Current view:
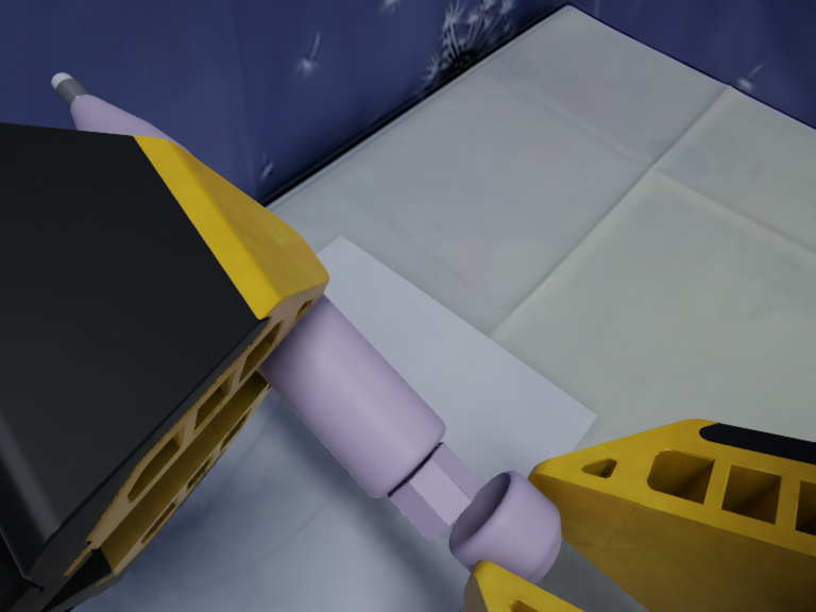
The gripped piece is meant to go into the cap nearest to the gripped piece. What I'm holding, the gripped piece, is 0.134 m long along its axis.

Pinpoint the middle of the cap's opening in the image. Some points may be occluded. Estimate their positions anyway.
[480, 507]

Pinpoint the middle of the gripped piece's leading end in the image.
[452, 509]

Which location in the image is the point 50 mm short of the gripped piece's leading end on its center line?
[292, 335]

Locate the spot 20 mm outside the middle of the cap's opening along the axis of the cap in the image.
[408, 441]

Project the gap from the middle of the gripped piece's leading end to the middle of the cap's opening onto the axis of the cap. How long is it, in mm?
3.8 mm

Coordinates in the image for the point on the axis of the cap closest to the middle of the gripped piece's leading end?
[466, 494]

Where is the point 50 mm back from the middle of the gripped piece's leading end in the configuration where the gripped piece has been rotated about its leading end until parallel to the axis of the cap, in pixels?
[278, 346]

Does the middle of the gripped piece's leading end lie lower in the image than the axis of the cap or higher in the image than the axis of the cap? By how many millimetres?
Lower, 4.1 mm

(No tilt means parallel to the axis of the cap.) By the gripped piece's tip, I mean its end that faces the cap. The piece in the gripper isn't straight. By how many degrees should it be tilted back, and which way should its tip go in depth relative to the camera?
2°, tip away from the camera

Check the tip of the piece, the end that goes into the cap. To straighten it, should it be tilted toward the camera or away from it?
Away from it

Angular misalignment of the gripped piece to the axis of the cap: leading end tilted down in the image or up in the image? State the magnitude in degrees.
Down, 4°
